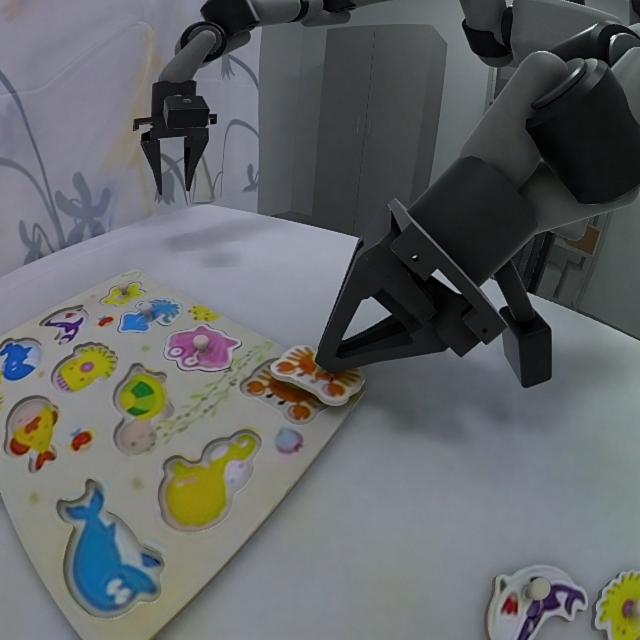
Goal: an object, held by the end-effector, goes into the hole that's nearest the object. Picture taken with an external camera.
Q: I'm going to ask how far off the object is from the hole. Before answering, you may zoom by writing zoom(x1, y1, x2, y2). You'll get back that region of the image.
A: zoom(200, 270, 430, 500)
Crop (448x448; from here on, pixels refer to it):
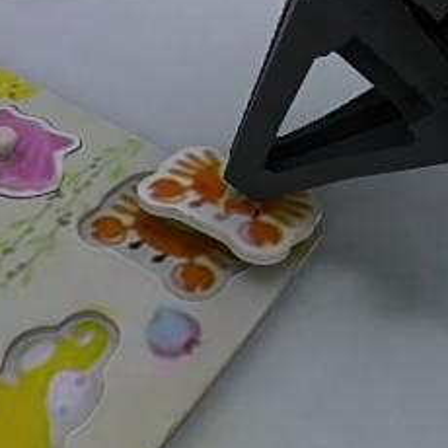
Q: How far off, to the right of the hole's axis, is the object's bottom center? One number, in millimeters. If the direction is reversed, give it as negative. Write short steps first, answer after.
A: Bottom at [229, 203], hole at [170, 230]
Gap along the axis ≈ 7.2 mm
Pushed straight in, it lands at [228, 219]
Its miss has a component of 56.7 px to the right
Scale that way ≈ 2.94 px/mm
Offset = 56.7 / 2.94 = 19.3 mm
Final answer: 19.3
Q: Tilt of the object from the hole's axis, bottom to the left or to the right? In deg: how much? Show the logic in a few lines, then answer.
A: Bottom at [229, 203]
10 mm back along its center line: [233, 180]
If it were straight, that would be at [232, 181]
The difference has a component of 1.3 px to the right
At about 3.04 px/mm, that's 1.3 / 3.04 = 0.4 mm
Its top leans asin(0.4 / 10) = 2° that way, so its bottom points to the left
Final answer: Left, 2°
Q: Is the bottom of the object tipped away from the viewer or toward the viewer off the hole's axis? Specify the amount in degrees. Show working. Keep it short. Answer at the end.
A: Bottom at [229, 203]
10 mm back along its center line: [233, 180]
If it were straight, that would be at [232, 181]
The difference has a component of 1.7 px away from the viewer
At about 1.96 px/mm, that's 1.7 / 1.96 = 0.9 mm
Its top leans asin(0.9 / 10) = 5° that way, so its bottom points toward the viewer
Final answer: Toward, 5°
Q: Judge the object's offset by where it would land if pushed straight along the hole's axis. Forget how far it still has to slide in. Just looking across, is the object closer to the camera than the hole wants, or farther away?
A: farther away
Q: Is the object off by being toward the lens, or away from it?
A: Away from the lens, 7.6 mm.
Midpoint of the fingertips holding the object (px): [241, 178]
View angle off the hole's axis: 45°
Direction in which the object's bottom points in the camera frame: [-0.12, 0.88, 0.46]
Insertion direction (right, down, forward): [-0.08, 0.84, 0.54]
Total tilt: 6°
